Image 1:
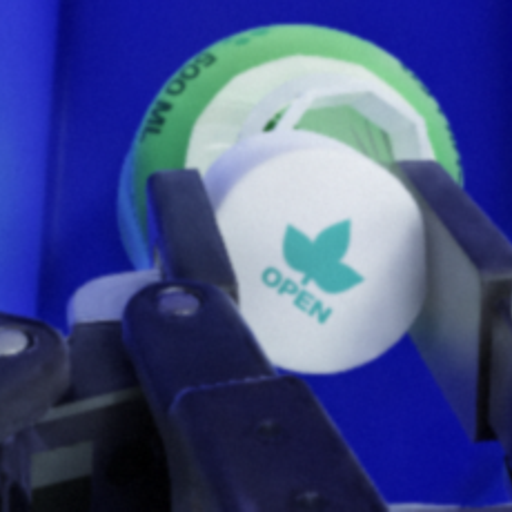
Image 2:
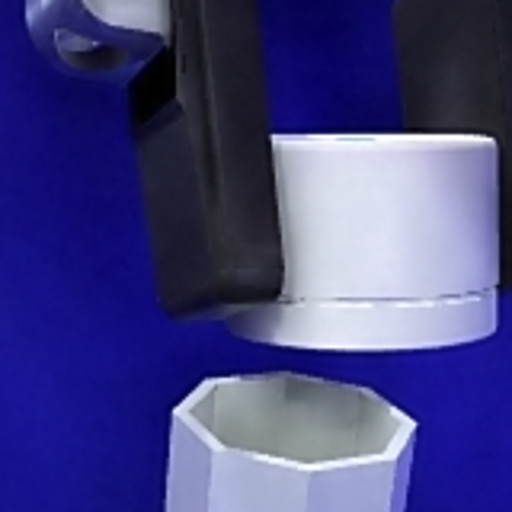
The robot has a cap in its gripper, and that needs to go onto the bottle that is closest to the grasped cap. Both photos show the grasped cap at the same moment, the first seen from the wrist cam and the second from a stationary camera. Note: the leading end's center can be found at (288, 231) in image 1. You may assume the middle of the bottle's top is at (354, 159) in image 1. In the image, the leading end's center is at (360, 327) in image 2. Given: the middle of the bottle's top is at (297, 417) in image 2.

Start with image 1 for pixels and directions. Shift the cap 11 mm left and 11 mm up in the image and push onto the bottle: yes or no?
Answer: No. That move goes the wrong way. Tilt the cap's back end 12° up in the image, pivoting on its leading end. Move the cap 11 mm right and 11 mm up in the image. Then push it straight on.
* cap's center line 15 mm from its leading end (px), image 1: (309, 252)
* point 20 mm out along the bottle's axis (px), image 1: (385, 146)
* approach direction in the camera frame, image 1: [0.04, 0.19, 0.98]
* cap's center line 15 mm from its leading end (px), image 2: (361, 191)
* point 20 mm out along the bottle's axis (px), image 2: (317, 227)
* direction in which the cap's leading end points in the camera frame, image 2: [0.00, 0.99, 0.17]
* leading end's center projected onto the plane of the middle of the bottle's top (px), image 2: (355, 372)
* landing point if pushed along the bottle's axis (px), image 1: (282, 231)
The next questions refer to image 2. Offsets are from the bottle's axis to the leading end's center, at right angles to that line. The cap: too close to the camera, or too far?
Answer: Too far
